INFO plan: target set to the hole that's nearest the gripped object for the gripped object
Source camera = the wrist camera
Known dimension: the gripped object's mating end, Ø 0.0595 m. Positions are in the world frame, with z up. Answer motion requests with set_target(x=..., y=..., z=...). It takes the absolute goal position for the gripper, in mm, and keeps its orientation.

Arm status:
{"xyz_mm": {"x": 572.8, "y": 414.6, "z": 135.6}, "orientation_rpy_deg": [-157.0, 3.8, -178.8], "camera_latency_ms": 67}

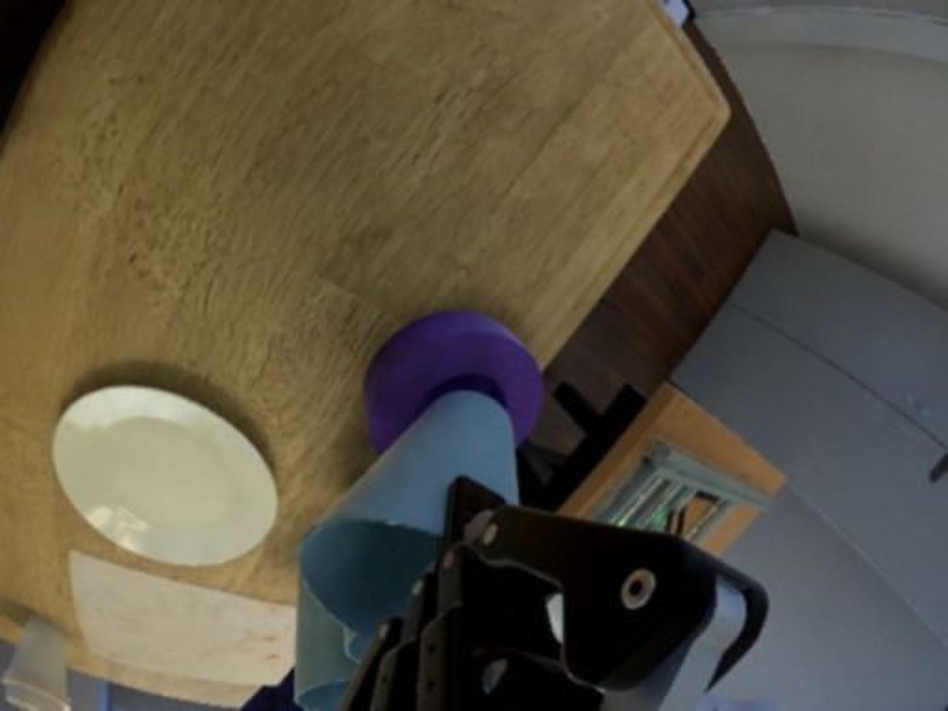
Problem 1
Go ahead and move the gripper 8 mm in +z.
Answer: set_target(x=572.8, y=414.6, z=143.6)
